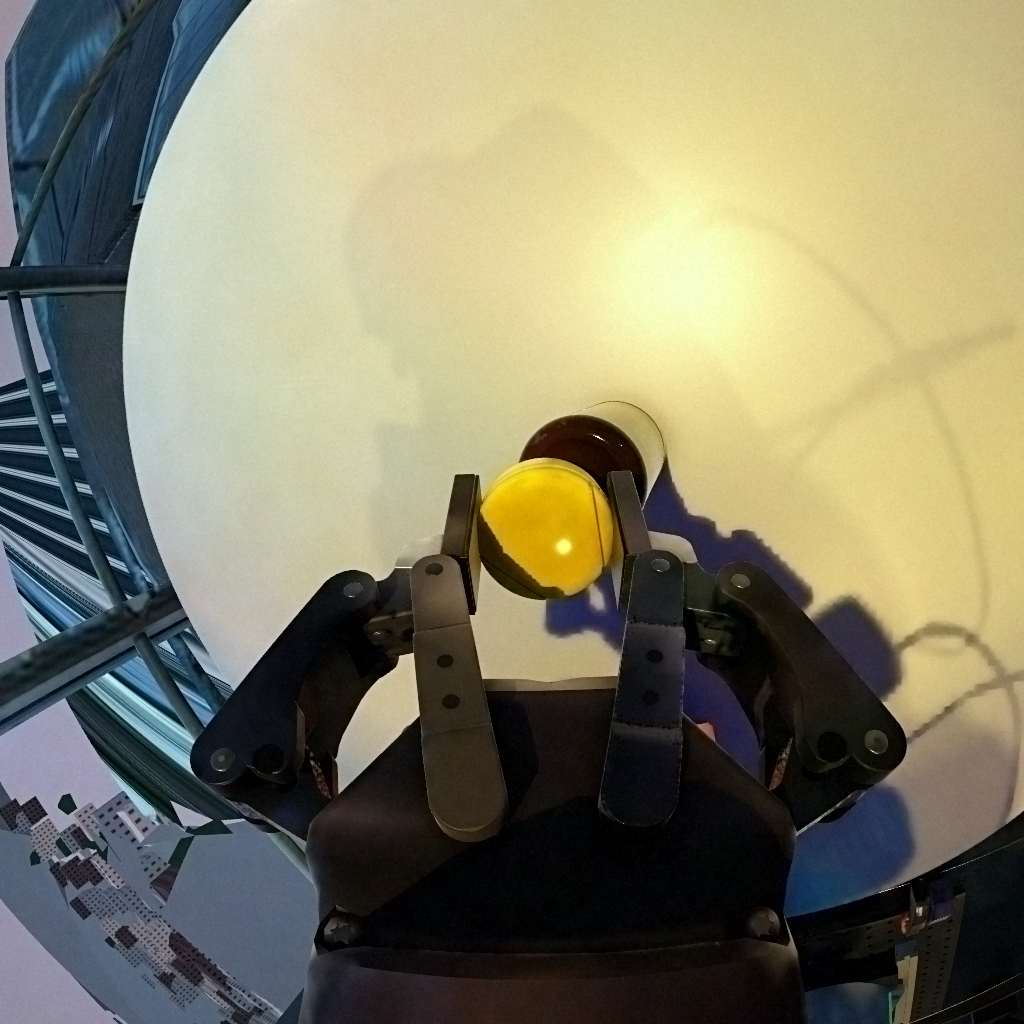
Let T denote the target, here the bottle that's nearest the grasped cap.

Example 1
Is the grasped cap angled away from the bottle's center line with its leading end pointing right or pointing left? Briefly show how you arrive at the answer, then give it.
Leading end at (545, 521)
10 mm back along its center line: (545, 531)
If it were straight, that would be at (534, 530)
The difference has a component of 10.0 px right
At about 3.32 px/mm, that's 10.0 / 3.32 = 3.0 mm
Its rear end leans asin(3.0 / 10) = 17° that way, so its leading end points left
Answer: left

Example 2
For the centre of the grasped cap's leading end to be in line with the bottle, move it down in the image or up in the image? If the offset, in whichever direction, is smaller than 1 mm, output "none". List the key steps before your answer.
Leading end at (545, 521), bottle at (561, 499)
Gap along the axis ≈ 10.5 mm
Pushed straight on, it lands at (555, 511)
Its miss has a component of 13.2 px down in the image
Scale that way ≈ 2.98 px/mm
Offset = 13.2 / 2.98 = 4.4 mm
Answer: up

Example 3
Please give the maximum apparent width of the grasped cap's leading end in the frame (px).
128 px

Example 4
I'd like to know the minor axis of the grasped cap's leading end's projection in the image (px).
122 px

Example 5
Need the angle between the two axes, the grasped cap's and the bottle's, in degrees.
17°
